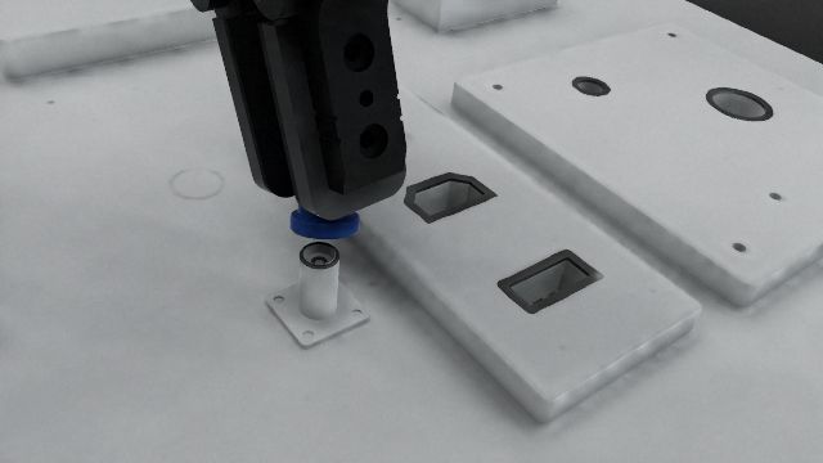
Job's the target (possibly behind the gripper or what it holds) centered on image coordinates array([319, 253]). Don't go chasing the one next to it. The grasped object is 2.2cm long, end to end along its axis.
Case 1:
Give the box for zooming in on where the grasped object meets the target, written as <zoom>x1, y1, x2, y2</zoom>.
<zoom>260, 170, 390, 300</zoom>
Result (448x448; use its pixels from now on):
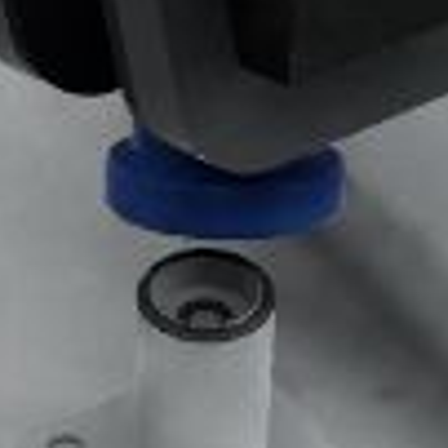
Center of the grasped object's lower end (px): (224, 207)
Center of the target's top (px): (206, 289)
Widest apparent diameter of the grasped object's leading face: 240 px
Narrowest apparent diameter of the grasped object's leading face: 68 px
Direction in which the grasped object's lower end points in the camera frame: [-0.05, 0.96, 0.28]
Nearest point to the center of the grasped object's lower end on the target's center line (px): (208, 238)
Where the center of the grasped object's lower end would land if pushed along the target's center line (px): (222, 258)
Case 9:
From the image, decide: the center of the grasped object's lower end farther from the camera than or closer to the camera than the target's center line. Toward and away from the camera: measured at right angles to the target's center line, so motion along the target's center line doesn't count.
Farther
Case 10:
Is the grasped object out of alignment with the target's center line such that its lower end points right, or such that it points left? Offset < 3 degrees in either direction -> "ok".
ok
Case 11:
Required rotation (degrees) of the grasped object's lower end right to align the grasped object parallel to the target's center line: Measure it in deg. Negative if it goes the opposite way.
-1
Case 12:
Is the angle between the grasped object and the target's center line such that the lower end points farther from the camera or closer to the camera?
Closer
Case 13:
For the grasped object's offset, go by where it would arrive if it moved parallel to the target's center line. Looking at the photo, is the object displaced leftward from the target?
No
